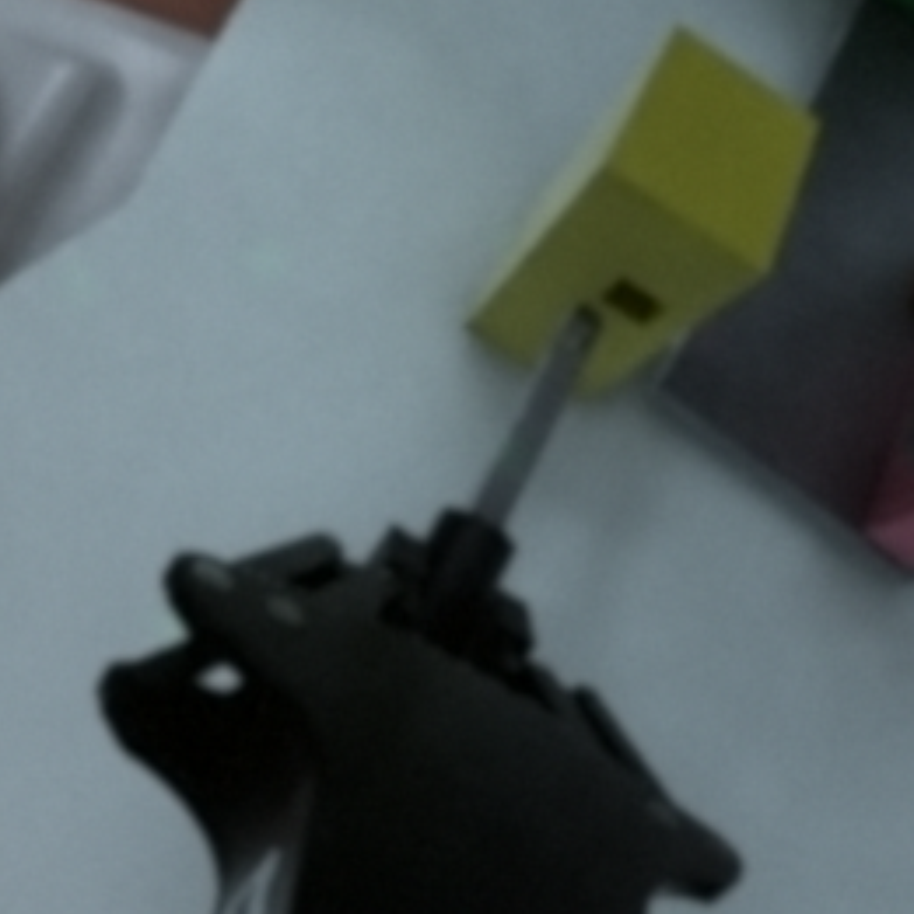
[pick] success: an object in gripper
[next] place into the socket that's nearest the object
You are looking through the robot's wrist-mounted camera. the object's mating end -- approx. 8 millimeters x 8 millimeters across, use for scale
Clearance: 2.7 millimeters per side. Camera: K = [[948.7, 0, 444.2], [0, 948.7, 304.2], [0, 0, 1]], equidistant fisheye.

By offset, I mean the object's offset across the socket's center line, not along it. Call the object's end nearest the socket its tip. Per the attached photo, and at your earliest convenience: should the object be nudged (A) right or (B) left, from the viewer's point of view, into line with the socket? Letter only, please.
A
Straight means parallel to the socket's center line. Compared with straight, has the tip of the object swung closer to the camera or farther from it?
farther
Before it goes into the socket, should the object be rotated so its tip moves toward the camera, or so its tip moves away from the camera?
It should be rotated so its tip moves toward the camera.
